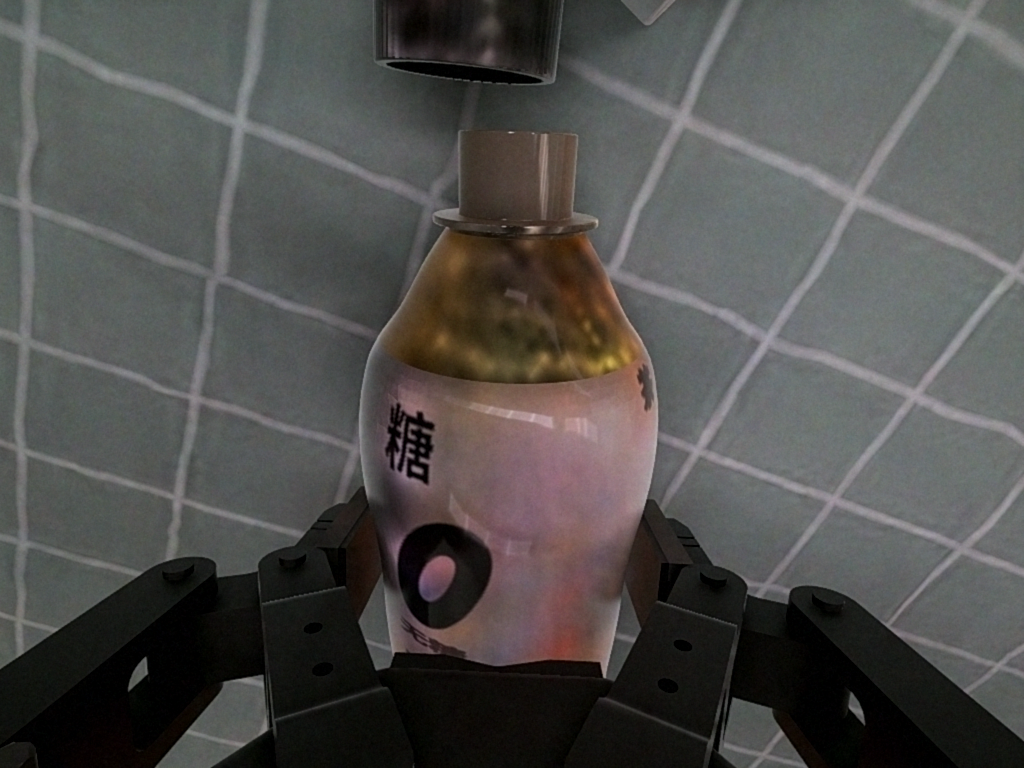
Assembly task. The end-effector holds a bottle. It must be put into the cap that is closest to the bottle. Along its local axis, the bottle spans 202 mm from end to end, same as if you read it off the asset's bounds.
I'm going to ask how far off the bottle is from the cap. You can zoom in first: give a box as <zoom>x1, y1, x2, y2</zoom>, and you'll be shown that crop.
<zoom>320, 10, 900, 590</zoom>
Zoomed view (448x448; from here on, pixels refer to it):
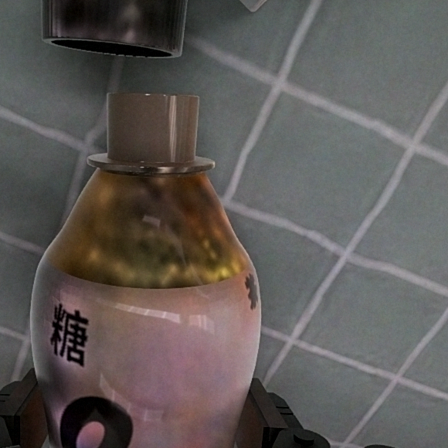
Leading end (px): (153, 94)
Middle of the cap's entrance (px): (112, 48)
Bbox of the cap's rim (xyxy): [51, 39, 171, 56]
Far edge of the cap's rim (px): (114, 53)
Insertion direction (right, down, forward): [0.09, -0.91, -0.42]
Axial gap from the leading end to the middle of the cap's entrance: 8.7 mm
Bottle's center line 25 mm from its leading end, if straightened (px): (144, 198)
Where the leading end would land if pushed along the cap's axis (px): (156, 53)

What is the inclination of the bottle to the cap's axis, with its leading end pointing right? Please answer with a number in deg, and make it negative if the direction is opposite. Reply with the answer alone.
-3

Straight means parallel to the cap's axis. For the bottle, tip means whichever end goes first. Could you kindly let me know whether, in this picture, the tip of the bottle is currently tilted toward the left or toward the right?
The tip is tilted toward the left.

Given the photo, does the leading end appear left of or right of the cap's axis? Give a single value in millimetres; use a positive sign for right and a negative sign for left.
+10.2

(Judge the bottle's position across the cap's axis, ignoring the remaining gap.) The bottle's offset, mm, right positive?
10.2 mm

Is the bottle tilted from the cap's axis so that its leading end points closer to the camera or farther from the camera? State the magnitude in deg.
2° farther

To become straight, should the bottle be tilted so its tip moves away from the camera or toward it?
It should be tilted so its tip moves toward the camera.

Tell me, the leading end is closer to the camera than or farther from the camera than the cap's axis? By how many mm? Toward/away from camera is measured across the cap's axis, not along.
Unclear from this view: somewhere between 5.0 mm closer and 5.0 mm farther. A closer look or another angle would help.
